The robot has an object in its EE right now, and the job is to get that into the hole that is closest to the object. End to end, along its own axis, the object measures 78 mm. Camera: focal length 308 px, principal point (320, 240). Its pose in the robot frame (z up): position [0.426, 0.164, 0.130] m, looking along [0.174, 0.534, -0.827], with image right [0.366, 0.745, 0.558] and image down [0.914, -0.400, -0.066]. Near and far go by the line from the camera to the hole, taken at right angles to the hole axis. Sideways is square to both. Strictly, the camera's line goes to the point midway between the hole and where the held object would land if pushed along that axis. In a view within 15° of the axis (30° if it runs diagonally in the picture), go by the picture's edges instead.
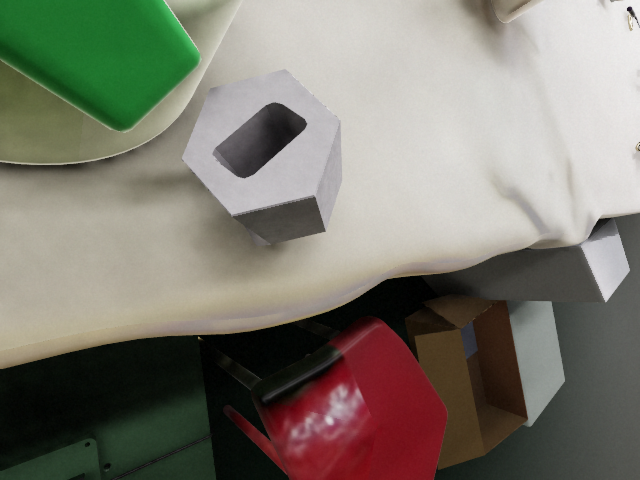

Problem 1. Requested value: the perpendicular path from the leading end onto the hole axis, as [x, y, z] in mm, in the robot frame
[0.6, 11.2, 7.7]

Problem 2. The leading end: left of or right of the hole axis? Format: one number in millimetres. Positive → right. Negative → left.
-13.0

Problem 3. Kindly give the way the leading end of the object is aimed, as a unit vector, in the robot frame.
[0.36, 0.57, -0.74]

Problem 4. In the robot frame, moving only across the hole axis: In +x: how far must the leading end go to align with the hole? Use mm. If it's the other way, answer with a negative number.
0.6

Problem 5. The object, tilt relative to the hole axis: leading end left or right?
right

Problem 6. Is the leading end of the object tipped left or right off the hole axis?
right

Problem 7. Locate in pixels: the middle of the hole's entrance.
(259, 138)

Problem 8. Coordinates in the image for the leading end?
(150, 88)

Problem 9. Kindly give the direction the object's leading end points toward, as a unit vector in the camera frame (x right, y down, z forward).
[0.15, 0.15, 0.98]

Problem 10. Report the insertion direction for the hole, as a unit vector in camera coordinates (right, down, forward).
[0.08, 0.18, 0.98]

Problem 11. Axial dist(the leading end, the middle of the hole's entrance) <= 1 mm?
no

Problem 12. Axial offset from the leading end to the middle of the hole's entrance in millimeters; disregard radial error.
28.0 mm

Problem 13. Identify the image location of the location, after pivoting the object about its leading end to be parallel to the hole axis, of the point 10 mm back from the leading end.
(110, 45)

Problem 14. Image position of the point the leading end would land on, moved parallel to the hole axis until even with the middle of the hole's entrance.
(213, 155)
